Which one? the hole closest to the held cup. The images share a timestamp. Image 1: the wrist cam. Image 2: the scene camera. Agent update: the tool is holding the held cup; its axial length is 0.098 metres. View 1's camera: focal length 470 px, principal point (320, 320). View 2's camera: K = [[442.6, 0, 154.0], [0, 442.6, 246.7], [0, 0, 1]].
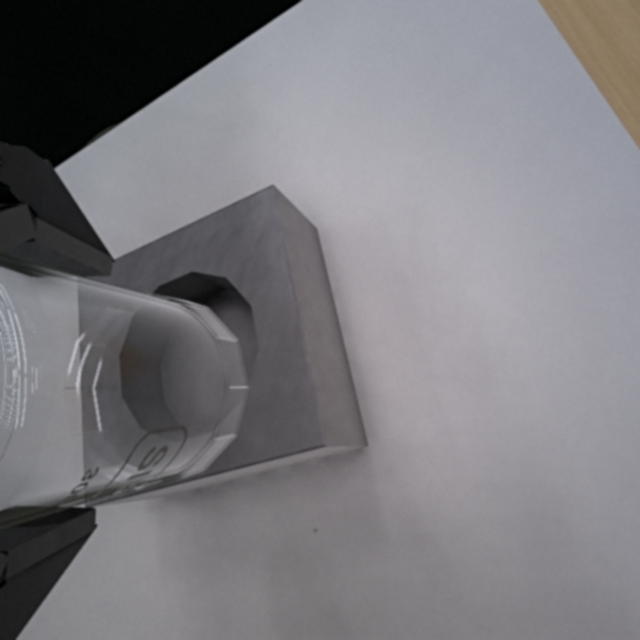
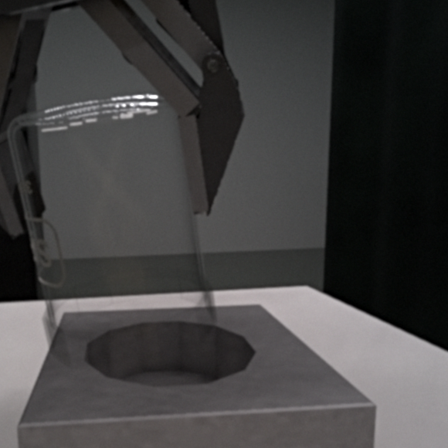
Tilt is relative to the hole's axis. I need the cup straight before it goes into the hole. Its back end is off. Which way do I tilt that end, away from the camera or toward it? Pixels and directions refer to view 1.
Away from the camera.
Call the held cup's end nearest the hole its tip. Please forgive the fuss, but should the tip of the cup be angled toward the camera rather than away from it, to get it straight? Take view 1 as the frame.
Yes
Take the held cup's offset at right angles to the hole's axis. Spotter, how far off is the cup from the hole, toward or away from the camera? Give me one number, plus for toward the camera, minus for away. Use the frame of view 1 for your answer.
+3 mm
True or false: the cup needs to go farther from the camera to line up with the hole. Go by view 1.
True
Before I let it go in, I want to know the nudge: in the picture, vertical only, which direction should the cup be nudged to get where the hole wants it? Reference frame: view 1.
Up
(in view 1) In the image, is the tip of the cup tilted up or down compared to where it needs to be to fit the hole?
up
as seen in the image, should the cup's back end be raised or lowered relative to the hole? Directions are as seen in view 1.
it should be raised.
